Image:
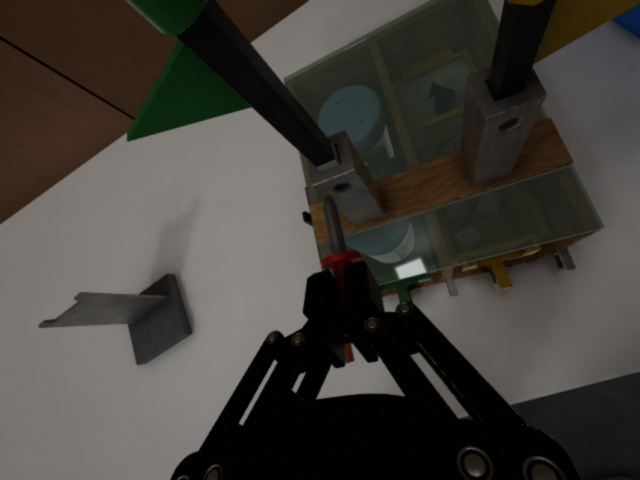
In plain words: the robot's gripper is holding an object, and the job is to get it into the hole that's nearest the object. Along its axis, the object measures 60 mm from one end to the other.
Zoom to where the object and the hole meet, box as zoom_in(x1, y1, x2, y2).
zoom_in(270, 150, 380, 260)
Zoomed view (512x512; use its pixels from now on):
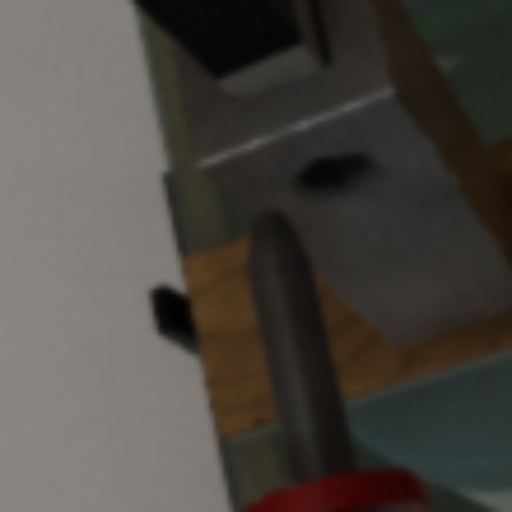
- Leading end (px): [267, 216]
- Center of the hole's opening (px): [334, 176]
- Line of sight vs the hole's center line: 64°
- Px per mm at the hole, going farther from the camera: 4.4
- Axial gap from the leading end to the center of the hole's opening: 0.0065 m
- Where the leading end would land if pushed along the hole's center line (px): [253, 155]
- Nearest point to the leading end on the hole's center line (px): [348, 234]
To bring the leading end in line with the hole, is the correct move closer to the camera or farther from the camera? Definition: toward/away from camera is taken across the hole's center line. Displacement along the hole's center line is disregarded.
Farther
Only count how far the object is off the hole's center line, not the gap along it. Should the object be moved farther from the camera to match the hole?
Yes
